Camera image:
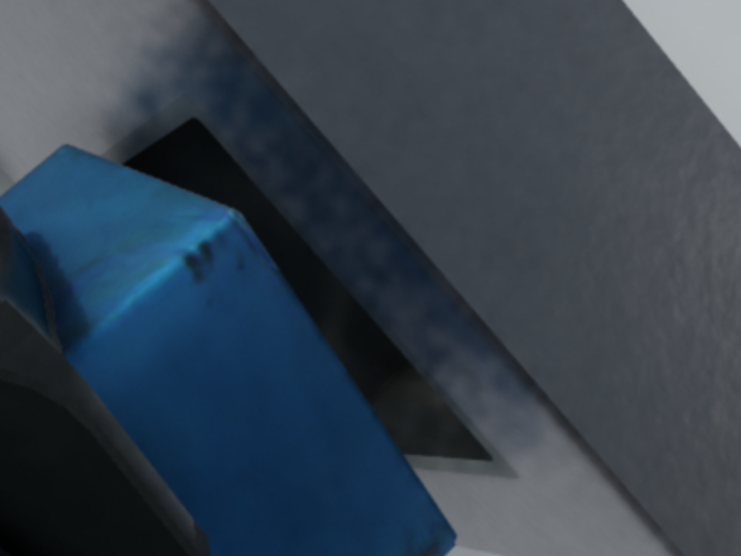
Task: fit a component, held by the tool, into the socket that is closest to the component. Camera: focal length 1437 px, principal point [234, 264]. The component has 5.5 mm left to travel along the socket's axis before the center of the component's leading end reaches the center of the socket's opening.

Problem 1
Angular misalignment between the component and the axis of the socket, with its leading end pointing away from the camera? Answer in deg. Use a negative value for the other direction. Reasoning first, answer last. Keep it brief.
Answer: If it were straight, the component would be seen about 74° from end-on
It's seen about 78° from end-on
Its rear end leans 78 - 74 = 4° away from the camera, so its leading end points toward the camera
Answer: -4

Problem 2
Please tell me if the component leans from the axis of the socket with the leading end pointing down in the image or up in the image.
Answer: Down

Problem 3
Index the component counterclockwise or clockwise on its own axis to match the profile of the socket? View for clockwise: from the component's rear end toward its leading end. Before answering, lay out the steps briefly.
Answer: Across its leading end, its midline runs from [140, 168] to [351, 469]
Matched to the socket, that would run from [120, 166] to [380, 483]
So it's rolled about 19° clockwise
Answer: Counterclockwise

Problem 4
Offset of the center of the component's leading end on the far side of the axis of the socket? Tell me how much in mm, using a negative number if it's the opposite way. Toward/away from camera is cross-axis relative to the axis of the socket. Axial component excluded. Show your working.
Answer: Leading end at [252, 328], socket at [271, 307]
Gap along the axis ≈ 5.5 mm
Pushed straight in, it lands at [284, 296]
Its miss has a component of 16.7 px toward the camera
Scale that way ≈ 2.38 px/mm
Offset = 16.7 / 2.38 = 7.0 mm
Answer: -7.0
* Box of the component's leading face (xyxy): [64, 138, 466, 543]
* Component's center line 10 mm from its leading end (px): [190, 383]
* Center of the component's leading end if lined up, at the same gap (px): [240, 337]
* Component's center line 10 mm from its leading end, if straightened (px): [194, 385]
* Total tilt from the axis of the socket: 5°
